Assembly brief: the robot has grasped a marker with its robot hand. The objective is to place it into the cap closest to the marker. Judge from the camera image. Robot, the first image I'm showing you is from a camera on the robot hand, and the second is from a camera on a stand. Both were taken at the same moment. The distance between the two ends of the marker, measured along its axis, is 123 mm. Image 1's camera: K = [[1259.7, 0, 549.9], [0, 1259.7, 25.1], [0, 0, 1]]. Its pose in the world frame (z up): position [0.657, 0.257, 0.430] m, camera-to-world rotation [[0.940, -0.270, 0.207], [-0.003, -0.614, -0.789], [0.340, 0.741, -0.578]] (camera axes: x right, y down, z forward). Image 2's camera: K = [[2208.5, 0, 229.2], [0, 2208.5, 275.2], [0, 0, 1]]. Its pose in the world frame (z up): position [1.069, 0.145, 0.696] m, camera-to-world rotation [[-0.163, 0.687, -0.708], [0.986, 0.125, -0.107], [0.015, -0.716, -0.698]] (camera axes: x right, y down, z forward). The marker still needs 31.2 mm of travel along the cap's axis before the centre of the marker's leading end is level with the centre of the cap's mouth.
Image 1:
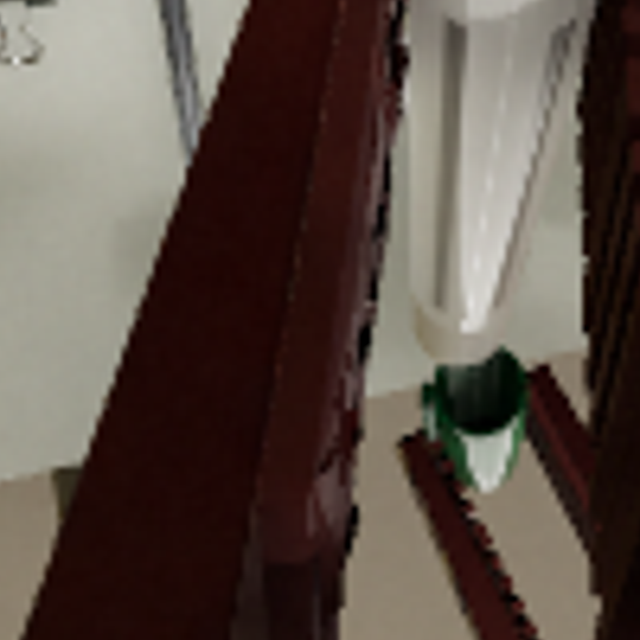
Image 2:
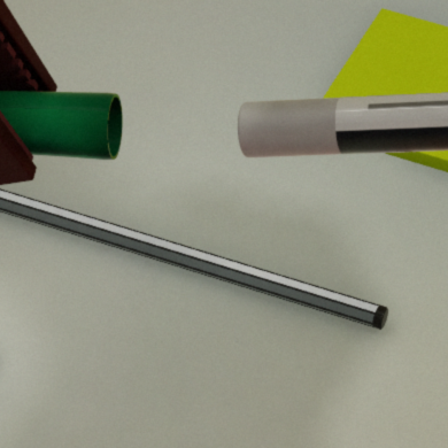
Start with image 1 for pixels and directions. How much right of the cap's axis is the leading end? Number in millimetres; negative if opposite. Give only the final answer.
-2.3
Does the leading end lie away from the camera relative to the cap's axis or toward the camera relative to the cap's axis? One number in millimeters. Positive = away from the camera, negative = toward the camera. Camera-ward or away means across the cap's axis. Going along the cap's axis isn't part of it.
0.5
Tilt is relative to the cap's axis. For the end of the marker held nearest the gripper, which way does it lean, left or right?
right
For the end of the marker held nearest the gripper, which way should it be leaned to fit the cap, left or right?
left
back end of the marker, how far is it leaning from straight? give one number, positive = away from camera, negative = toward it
-7°
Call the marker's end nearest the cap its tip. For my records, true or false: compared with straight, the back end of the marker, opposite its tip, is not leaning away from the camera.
True
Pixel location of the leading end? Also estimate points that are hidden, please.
(459, 321)
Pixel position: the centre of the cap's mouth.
(479, 387)
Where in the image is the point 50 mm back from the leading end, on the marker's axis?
(473, 216)
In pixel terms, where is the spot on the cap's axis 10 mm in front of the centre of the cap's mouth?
(478, 368)
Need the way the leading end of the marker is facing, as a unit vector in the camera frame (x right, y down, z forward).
[-0.10, 0.44, 0.89]
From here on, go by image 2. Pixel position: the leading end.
(244, 130)
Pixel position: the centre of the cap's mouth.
(114, 126)
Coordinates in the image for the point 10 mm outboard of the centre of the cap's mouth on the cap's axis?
(155, 128)
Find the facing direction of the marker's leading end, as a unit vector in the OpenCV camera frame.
[-0.96, 0.02, 0.28]
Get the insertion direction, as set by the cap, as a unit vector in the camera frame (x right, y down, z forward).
[-0.98, -0.05, 0.17]
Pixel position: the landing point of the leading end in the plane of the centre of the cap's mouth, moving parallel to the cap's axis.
(117, 124)
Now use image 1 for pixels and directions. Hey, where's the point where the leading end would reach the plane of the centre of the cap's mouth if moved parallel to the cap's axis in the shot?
(465, 385)
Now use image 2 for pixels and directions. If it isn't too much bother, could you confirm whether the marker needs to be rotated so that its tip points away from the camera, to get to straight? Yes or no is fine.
No
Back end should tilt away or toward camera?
away
